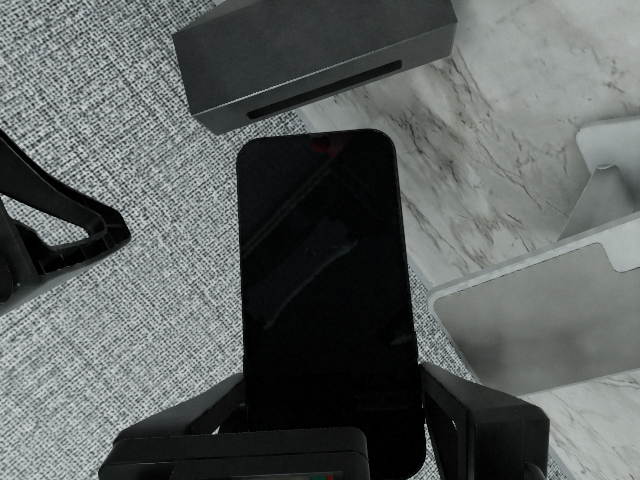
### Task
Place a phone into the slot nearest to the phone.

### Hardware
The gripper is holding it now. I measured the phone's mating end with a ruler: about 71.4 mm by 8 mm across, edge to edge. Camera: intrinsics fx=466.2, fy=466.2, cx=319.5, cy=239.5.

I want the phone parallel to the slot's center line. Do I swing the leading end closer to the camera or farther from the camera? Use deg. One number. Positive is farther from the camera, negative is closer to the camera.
-2

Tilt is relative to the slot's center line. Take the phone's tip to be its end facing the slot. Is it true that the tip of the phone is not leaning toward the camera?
Yes

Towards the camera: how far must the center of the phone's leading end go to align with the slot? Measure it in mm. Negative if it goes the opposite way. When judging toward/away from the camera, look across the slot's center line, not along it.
5.9

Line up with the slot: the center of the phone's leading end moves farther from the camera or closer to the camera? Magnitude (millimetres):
5.9 mm closer

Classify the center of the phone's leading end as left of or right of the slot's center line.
left

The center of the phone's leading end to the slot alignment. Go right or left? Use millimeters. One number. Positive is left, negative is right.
-9.4

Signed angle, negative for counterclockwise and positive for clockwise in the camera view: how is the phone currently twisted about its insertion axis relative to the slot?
8°

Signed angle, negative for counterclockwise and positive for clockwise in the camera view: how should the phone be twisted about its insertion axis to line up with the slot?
-8°

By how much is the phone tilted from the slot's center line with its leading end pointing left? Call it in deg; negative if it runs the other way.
-11

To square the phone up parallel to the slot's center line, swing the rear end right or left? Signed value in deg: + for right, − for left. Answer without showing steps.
11
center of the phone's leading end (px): x=314, y=135
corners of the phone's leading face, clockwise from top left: x=248, y=137, x=379, y=126, x=377, y=132, x=251, y=143
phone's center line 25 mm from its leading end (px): x=317, y=188
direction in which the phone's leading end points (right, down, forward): [-0.07, -0.98, 0.17]
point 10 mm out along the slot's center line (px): x=329, y=111
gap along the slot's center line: 16.2 mm
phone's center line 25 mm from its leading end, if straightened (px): x=328, y=186
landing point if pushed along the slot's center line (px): x=304, y=102
